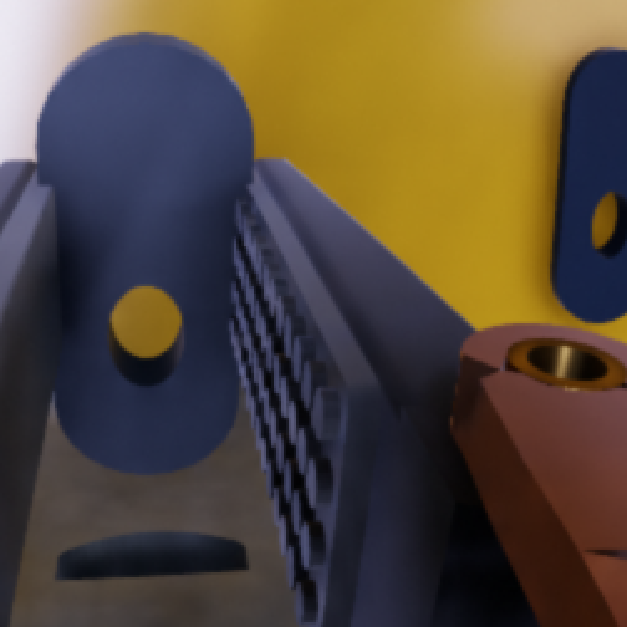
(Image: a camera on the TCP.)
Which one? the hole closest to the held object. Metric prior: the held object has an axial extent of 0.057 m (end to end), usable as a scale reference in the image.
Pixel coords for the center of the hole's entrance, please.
(151, 553)

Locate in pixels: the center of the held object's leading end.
(146, 460)

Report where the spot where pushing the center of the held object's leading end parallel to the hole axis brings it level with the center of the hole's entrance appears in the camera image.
(154, 560)

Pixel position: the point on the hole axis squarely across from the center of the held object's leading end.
(143, 454)

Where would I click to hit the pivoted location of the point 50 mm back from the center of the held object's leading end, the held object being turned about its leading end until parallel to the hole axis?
(117, 84)

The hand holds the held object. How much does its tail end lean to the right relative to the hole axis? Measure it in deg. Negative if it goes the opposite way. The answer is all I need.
3

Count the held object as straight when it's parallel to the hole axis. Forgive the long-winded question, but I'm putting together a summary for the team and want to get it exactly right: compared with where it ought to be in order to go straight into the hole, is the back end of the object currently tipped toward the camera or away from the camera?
Toward

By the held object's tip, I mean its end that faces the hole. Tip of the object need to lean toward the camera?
Yes

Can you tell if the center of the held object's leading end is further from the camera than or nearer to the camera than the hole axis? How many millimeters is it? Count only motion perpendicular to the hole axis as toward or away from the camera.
nearer, 1.8 mm
